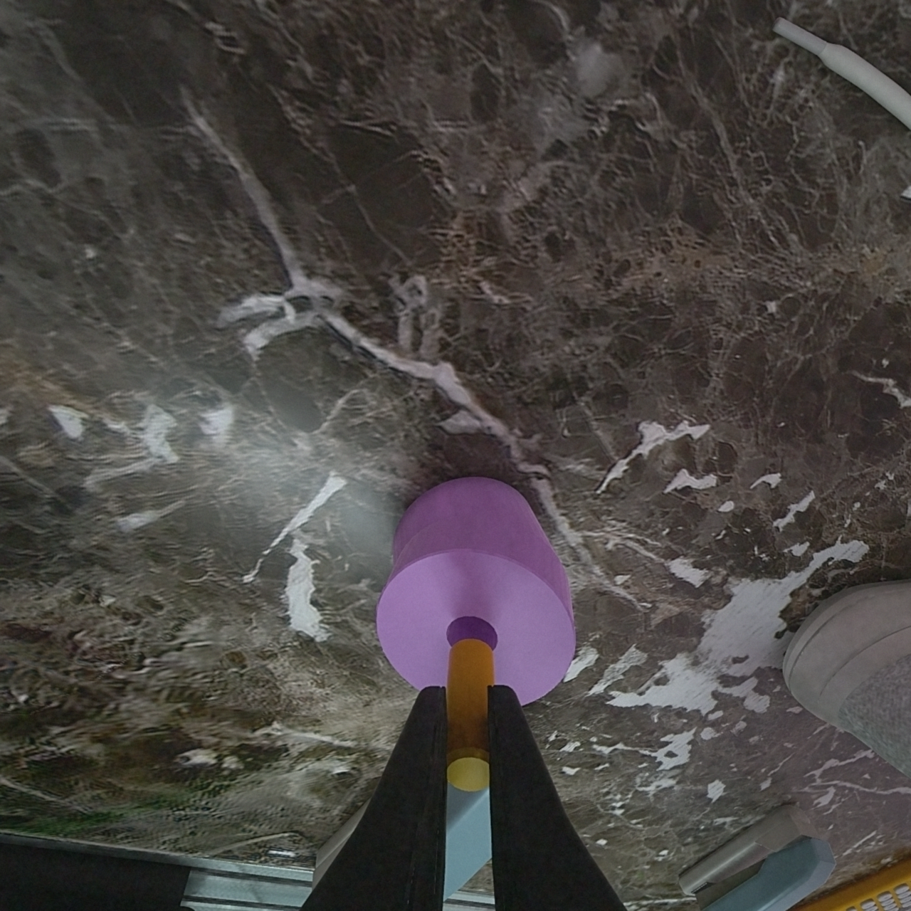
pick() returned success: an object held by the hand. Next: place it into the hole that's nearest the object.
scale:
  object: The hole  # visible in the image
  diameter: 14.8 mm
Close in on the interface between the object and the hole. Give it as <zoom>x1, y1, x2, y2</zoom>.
<zoom>300, 540, 590, 830</zoom>
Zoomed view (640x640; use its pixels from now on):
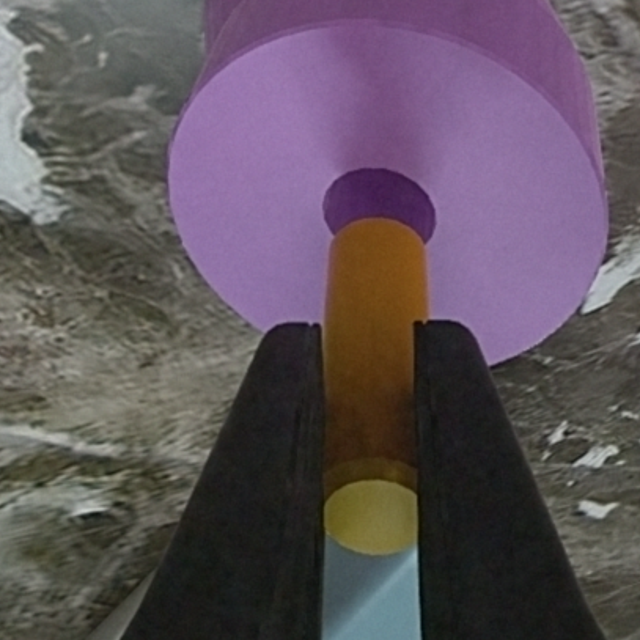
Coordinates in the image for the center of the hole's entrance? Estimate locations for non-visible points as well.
(378, 214)
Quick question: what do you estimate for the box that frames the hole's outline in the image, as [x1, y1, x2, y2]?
[322, 167, 435, 259]
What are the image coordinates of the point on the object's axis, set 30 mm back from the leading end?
(375, 495)
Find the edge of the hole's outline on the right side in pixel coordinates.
(436, 226)
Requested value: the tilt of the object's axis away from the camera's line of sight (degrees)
44 deg
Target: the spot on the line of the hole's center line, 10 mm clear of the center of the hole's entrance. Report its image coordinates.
(368, 275)
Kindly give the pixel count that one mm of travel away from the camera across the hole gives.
6.1
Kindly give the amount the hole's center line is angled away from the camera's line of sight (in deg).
43 deg
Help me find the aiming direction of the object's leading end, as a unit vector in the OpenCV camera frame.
[0.04, -0.33, 0.94]
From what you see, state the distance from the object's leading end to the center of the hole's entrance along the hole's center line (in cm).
0.8 cm
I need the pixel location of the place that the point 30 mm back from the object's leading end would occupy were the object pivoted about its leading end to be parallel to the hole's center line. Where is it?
(336, 497)
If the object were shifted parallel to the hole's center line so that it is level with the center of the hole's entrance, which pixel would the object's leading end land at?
(385, 203)
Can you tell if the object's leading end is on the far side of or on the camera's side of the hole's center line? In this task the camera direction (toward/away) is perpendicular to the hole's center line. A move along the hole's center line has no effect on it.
Camera's side
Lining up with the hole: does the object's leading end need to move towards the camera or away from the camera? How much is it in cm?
Away, 0.2 cm
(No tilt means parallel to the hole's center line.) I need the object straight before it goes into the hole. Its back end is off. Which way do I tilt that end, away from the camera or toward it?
Away from the camera.
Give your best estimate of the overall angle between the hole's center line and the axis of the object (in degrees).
7 deg
